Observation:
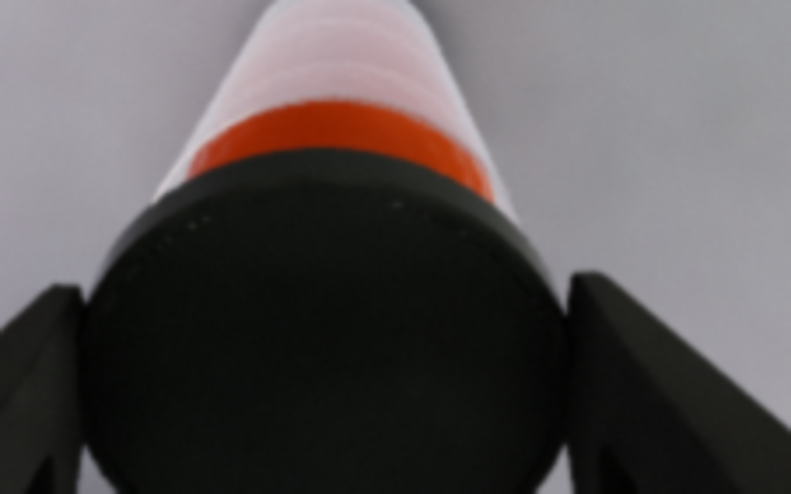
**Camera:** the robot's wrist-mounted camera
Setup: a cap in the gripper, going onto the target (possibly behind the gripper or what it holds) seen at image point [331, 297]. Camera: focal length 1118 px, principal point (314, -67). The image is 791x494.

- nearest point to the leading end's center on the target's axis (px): (328, 363)

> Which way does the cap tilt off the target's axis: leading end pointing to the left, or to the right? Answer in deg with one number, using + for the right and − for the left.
-1.5
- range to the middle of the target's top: 13.2 cm
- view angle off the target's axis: 21.6°
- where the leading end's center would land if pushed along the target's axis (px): (327, 293)

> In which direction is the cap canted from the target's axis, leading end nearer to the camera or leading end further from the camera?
nearer

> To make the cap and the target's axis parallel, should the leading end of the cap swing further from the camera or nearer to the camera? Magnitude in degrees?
further, 16.1°

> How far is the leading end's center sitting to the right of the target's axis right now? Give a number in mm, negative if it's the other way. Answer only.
-0.5
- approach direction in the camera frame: [0.03, -0.06, 1.00]
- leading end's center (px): (323, 359)
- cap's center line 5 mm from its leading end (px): (322, 397)
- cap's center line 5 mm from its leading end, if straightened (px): (322, 383)
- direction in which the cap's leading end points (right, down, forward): [0.02, -0.34, 0.94]
